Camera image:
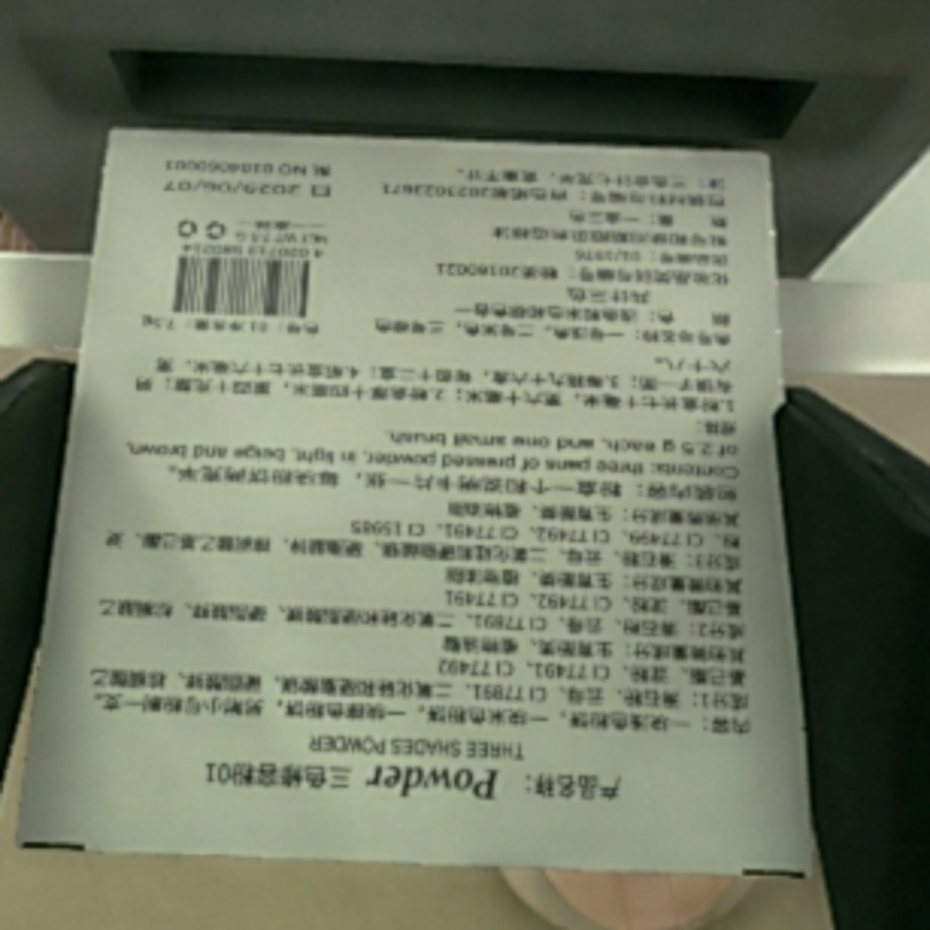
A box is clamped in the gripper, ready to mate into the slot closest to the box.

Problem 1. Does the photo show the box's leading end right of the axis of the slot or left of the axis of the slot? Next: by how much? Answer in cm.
Left, 0.2 cm

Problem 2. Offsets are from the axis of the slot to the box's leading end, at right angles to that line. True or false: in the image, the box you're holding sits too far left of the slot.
True

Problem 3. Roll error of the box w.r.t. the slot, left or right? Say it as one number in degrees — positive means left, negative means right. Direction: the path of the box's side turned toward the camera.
0

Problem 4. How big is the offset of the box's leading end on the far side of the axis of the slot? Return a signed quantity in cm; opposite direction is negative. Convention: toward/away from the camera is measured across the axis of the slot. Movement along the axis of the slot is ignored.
1.1

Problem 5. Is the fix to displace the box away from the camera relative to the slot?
No

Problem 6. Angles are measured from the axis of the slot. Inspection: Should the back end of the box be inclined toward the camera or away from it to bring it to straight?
The back end should be inclined 2° away from the camera.

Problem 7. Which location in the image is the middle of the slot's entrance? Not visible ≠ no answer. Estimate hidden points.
(460,96)

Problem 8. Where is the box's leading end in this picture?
(438,165)

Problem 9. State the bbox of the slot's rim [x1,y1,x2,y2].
[105, 47, 820, 140]

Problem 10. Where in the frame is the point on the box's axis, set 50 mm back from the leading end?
(423,584)

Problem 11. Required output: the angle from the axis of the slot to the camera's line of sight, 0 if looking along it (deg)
64 degrees

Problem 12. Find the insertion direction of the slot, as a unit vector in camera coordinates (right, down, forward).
[0.04, -0.95, 0.32]

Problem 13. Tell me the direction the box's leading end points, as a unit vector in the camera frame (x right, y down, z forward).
[0.04, -0.94, 0.35]

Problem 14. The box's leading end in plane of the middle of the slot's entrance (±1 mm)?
No

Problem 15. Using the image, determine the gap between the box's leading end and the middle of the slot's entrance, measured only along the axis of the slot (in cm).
0.4 cm

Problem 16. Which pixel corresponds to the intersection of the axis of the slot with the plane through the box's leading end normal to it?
(459,129)

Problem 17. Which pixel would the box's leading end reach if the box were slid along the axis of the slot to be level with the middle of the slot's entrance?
(439,134)
